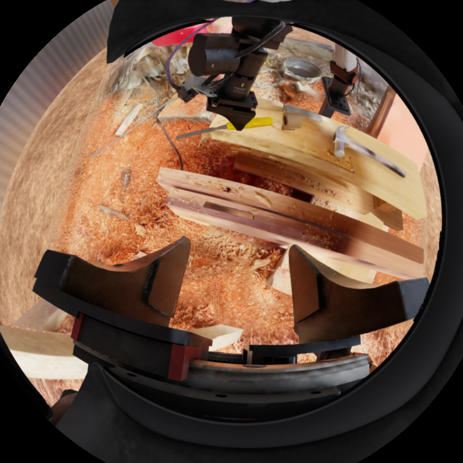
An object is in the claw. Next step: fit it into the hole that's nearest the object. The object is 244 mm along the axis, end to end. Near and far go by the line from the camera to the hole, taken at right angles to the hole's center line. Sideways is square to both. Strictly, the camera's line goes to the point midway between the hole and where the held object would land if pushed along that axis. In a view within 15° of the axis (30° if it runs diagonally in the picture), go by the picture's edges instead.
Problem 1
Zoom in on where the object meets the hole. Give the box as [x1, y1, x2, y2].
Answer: [210, 70, 310, 170]
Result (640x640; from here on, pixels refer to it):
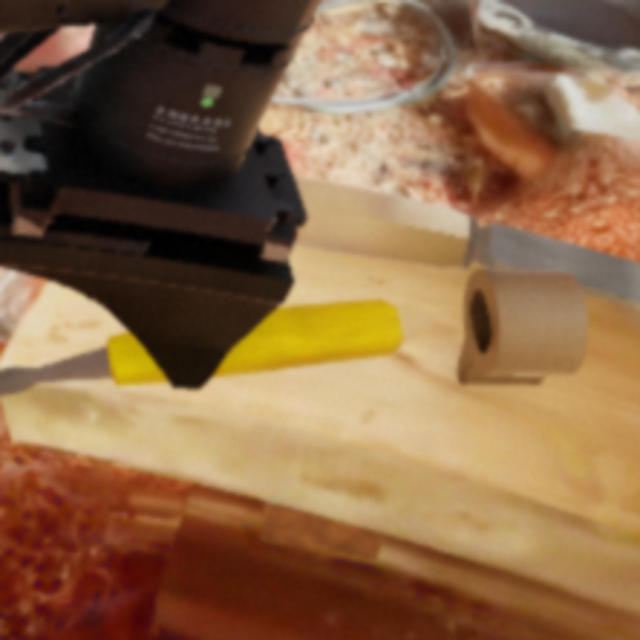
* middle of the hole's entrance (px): (480, 321)
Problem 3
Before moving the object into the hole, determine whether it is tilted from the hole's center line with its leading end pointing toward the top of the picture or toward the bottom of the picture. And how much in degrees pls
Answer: 3 degrees up
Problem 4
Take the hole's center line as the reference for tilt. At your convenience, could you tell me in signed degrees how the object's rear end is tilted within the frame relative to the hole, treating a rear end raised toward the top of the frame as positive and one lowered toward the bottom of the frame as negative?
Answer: -3°
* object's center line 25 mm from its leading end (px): (336, 332)
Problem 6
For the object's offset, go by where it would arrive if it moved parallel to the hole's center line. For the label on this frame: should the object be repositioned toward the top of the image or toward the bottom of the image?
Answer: Top
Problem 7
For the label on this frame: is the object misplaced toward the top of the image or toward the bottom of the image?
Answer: Bottom
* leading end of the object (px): (400, 326)
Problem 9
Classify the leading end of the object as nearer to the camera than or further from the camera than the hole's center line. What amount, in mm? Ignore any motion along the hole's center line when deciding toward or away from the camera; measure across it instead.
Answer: Hard to tell from this view: probably between 7.0 mm nearer and 8.0 mm further. A closer look or another angle would help.
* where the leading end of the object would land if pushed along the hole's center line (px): (479, 325)
